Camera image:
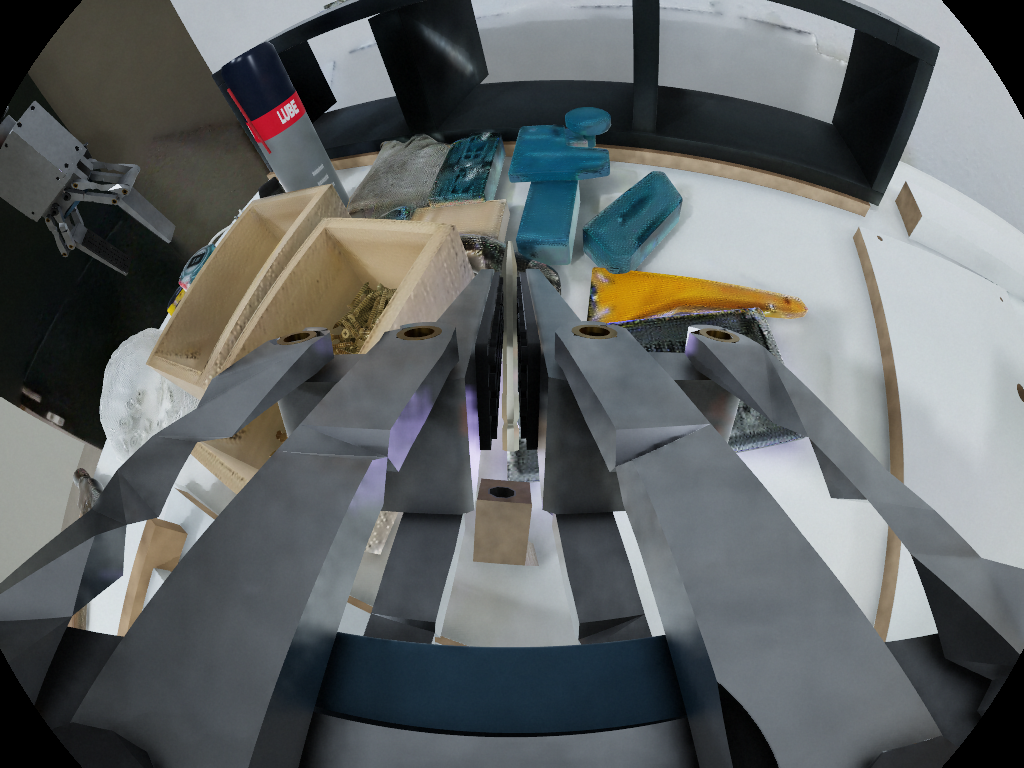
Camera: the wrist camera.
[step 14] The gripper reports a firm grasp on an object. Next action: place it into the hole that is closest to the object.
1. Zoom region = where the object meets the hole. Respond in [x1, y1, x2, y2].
[410, 350, 590, 530]
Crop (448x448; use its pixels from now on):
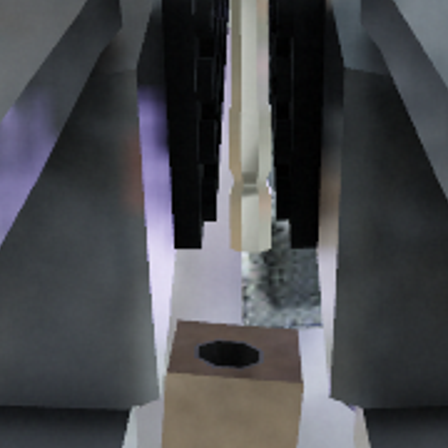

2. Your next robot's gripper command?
Tilt the object's back end 5° to the right, pivoting on its leading end. Shift the object 2 mm to the left and 2 mm away from the viewer. Then guide it straight in.

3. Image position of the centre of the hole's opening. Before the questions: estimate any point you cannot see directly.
(228, 353)

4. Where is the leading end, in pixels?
(250, 245)

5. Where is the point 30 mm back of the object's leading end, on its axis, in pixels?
(249, 40)

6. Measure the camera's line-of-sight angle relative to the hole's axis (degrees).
66°

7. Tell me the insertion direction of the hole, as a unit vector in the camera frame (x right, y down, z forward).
[-0.09, 0.99, 0.15]

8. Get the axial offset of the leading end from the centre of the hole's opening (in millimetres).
18 mm

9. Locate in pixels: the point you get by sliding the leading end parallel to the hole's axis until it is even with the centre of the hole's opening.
(240, 359)
